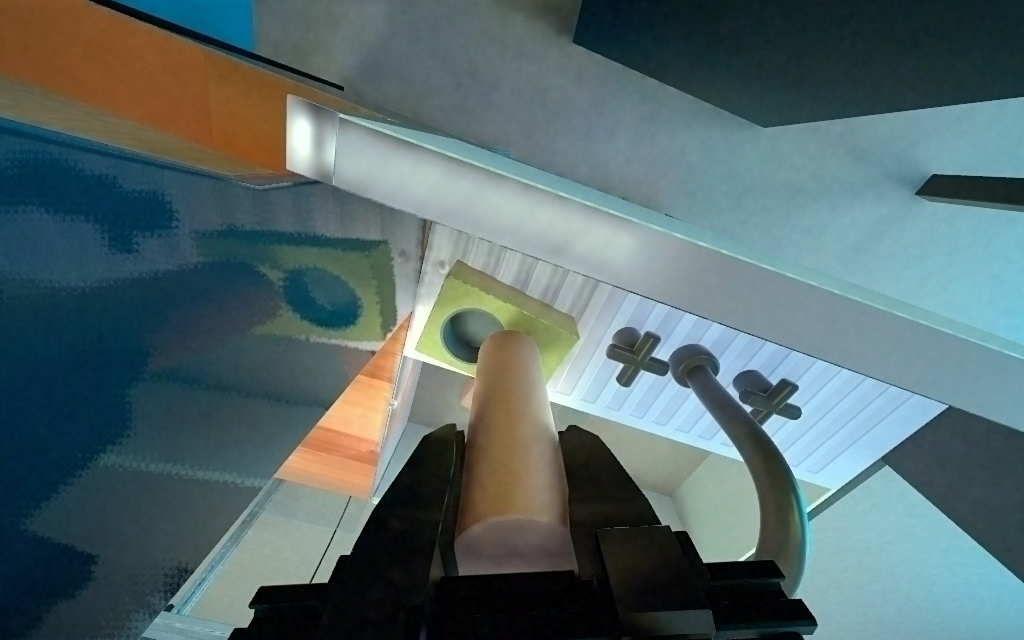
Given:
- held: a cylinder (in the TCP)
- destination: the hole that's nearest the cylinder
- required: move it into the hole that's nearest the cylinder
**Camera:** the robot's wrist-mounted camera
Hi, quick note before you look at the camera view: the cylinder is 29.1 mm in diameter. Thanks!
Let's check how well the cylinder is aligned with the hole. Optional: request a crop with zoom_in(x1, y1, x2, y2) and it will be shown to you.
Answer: zoom_in(200, 150, 660, 610)
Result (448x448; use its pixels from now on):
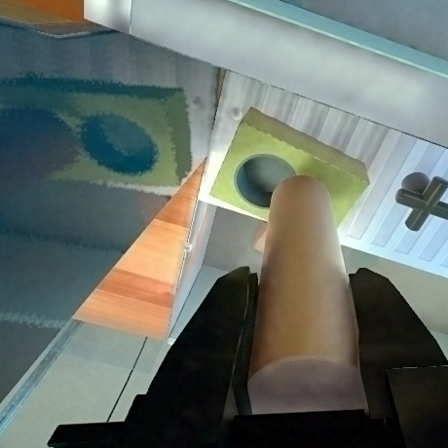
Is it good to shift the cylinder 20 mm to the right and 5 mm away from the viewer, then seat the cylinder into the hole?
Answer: Not yet. That move goes the wrong way. Tilt the cylinder's rear end 4° to the left and 5° away from the viewer, pivoting on its leading end. Move the cylinder 20 mm to the left and 5 mm away from the viewer. Then slide it straight in.
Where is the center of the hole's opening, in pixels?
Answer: [266, 183]
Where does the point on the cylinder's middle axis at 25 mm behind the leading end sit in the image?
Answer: [301, 232]
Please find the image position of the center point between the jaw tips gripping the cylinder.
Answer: [303, 287]
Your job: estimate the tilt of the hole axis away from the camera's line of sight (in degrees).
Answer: 32
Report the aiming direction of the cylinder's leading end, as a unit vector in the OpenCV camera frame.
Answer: [-0.03, -0.40, 0.92]
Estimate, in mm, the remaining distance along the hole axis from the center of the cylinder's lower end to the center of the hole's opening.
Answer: 18 mm
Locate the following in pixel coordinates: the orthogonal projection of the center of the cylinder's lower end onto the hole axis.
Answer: [260, 201]
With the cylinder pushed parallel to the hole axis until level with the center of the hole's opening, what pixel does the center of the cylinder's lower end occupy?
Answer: [302, 183]
